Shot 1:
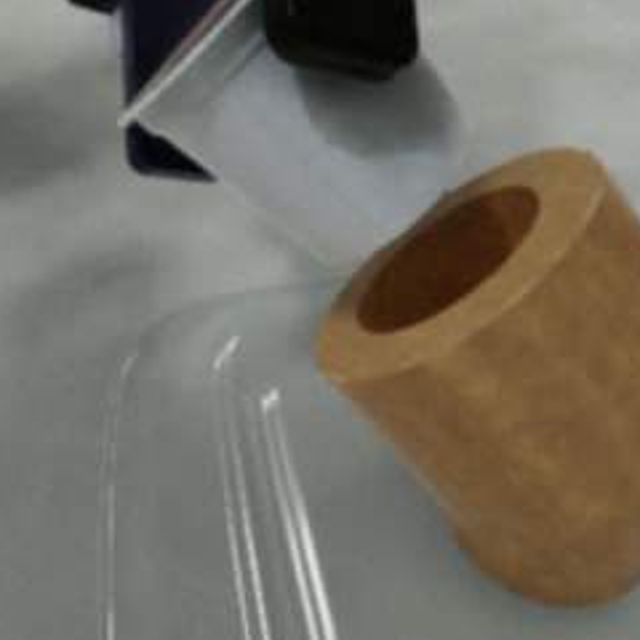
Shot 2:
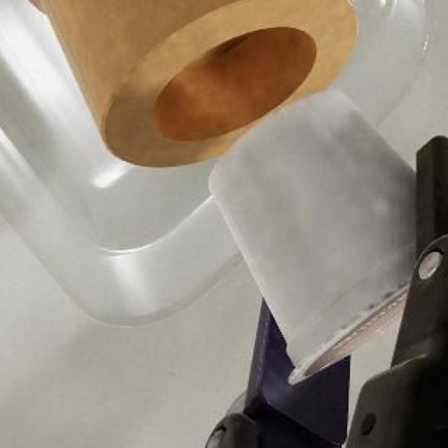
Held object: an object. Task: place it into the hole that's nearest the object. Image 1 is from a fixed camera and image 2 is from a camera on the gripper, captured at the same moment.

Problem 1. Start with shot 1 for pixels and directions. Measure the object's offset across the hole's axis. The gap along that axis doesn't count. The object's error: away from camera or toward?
Toward the camera.

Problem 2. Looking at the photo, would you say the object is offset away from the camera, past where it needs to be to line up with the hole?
No

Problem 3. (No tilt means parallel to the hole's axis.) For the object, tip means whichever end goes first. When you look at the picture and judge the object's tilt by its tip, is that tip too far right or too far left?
The tip is too far right.

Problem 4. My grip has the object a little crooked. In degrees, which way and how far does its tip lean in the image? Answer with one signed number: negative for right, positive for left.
-4°

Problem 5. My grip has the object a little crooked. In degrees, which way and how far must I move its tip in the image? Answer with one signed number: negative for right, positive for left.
4°

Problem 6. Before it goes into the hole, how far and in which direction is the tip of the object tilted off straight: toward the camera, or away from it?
6° away from the camera

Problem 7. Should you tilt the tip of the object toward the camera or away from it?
toward
